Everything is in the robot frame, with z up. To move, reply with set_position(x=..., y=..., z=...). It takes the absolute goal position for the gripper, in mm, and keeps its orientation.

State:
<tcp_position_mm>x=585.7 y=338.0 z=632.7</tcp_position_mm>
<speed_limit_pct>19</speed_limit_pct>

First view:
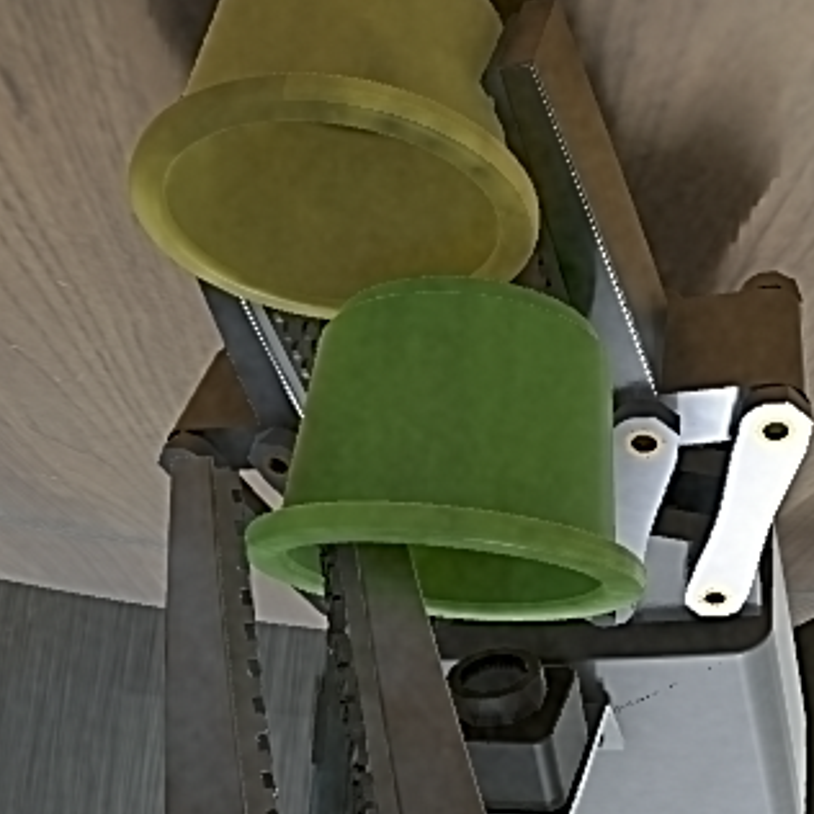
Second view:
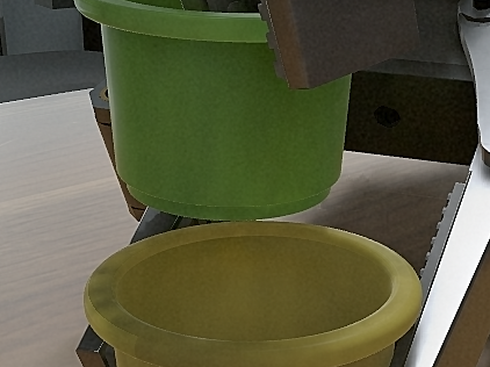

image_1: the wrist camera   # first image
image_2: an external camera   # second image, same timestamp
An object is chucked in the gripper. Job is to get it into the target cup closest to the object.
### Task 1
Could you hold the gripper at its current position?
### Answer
set_position(x=585.7, y=338.0, z=632.7)
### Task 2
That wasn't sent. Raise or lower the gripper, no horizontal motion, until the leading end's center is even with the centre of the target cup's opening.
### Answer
set_position(x=585.7, y=338.0, z=624.2)
